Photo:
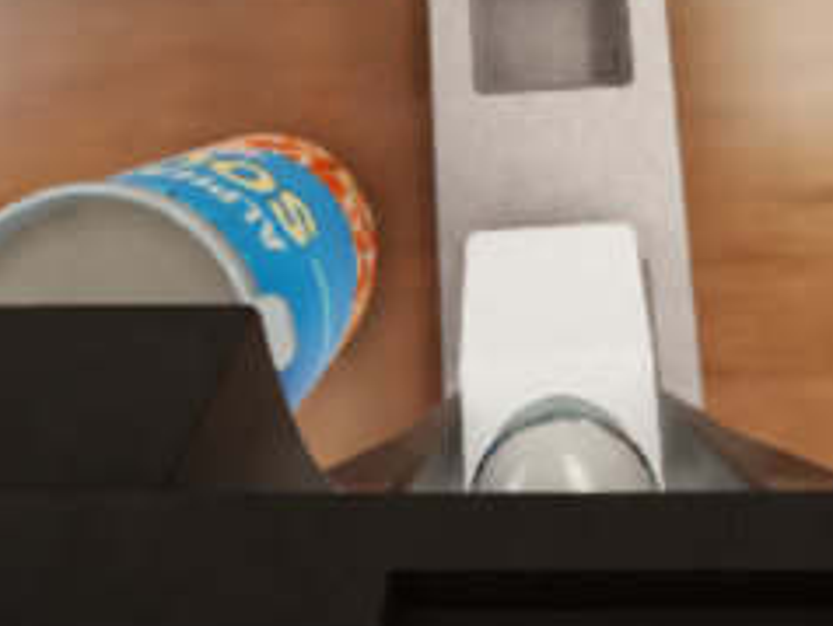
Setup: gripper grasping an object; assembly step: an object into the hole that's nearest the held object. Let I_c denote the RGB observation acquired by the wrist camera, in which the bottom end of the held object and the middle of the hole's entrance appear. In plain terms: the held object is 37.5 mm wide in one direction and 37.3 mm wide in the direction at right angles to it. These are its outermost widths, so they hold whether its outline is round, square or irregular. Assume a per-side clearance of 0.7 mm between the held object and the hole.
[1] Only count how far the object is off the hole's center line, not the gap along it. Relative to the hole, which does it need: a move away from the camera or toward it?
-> away
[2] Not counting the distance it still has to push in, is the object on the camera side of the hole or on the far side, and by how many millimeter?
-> On the camera side, 8.9 mm.
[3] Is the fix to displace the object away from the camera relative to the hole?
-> Yes
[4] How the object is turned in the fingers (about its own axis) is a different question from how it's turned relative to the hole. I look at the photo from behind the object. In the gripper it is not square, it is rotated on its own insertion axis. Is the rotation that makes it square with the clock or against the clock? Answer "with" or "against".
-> with
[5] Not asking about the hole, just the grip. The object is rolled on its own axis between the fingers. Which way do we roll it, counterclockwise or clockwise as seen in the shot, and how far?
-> Clockwise, 3°
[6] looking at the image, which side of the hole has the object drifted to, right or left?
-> left
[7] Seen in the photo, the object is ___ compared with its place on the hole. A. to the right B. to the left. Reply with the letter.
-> B
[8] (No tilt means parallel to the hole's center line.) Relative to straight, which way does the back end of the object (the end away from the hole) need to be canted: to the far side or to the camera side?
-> Camera side
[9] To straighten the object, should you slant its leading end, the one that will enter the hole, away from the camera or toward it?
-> away
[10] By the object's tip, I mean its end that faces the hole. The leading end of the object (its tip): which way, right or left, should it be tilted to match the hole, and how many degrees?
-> Right, 2°
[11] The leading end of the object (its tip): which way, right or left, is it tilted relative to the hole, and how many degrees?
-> Left, 2°
